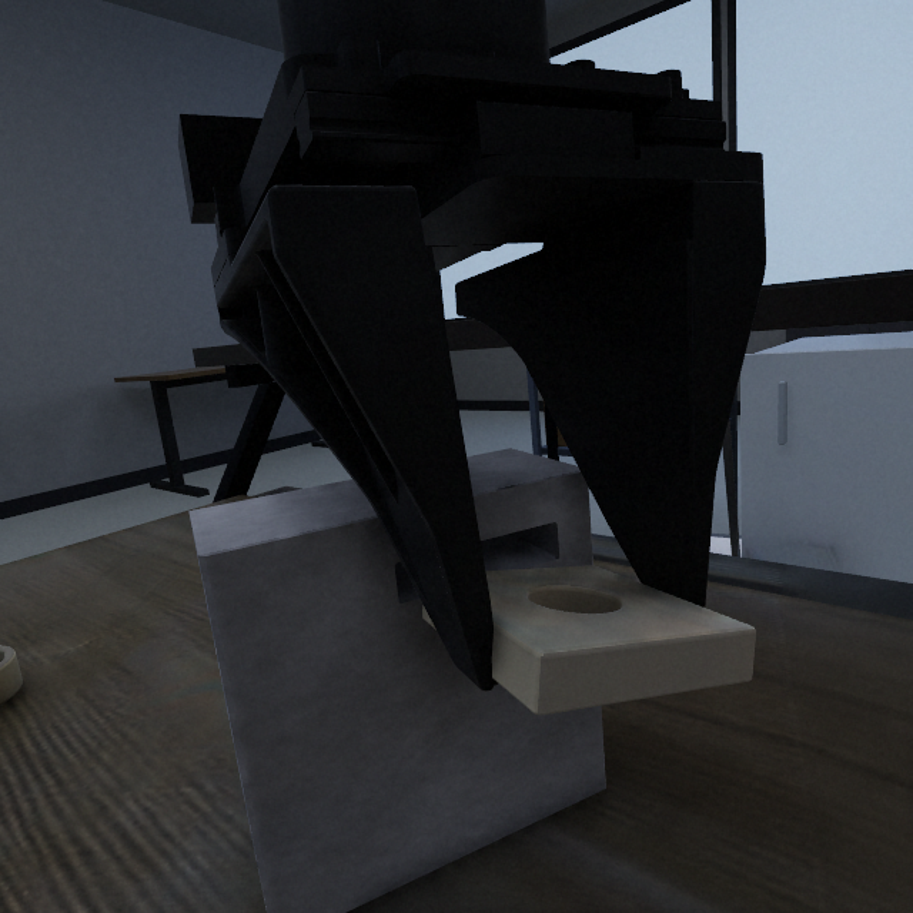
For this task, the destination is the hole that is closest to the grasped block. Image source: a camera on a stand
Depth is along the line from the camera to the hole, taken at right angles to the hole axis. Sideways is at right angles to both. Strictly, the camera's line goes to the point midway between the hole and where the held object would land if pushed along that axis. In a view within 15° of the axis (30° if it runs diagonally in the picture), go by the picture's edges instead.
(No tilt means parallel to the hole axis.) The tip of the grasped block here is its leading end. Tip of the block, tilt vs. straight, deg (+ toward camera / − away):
-3°

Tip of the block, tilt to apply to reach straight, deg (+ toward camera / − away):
3°

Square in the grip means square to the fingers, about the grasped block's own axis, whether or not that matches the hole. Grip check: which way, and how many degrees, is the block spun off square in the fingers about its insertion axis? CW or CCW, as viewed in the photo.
CW 10°

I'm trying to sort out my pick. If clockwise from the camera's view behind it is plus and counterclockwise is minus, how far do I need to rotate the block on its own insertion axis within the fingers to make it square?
-10°

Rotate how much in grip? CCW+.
+10°

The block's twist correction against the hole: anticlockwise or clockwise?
The twist correction is anticlockwise.

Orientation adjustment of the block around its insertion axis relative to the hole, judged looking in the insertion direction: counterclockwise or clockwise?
counterclockwise

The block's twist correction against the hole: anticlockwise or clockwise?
The twist correction is anticlockwise.

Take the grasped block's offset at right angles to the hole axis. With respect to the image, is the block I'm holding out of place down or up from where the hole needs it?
down

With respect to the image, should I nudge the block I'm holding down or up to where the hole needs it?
up

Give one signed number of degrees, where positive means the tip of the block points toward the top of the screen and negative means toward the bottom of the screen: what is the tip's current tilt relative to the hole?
-2

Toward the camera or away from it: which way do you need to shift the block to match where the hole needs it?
Toward

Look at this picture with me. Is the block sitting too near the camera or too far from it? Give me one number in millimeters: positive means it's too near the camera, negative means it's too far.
-1 mm

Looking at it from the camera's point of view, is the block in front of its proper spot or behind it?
behind
